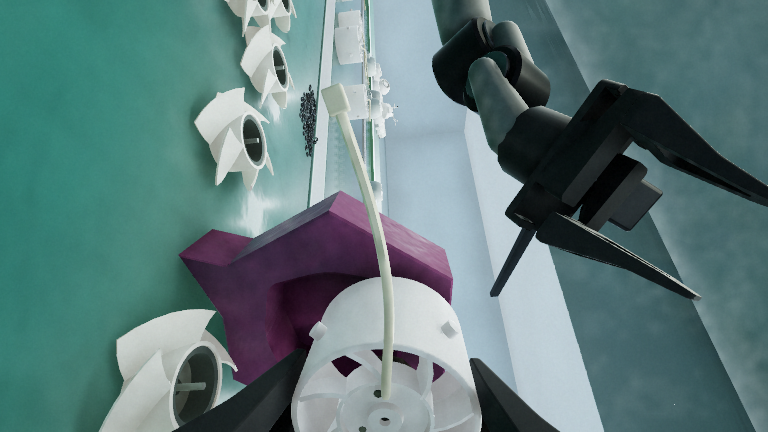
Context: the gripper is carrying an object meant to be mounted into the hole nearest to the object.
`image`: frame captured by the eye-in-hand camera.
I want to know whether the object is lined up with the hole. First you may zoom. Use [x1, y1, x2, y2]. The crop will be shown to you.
[220, 2, 650, 432]
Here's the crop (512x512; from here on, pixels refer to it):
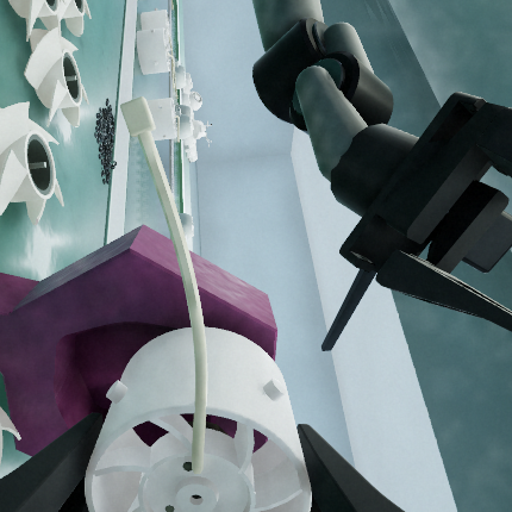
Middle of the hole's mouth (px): (136, 395)
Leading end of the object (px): (202, 402)
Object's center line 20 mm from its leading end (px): (199, 454)
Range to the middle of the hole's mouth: 13.8 cm
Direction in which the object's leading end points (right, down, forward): [0.06, -0.31, 0.95]
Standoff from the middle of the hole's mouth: 5.4 mm
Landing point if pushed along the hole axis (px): (202, 390)

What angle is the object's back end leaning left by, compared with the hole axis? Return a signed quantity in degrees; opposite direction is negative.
1

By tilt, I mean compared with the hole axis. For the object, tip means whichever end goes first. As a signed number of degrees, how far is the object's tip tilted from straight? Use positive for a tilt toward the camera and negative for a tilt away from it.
-2°

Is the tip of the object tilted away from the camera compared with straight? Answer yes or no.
yes

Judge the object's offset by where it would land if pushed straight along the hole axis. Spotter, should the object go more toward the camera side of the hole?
No

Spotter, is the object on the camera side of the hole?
Yes

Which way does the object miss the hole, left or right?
right

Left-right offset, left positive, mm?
-20.1 mm
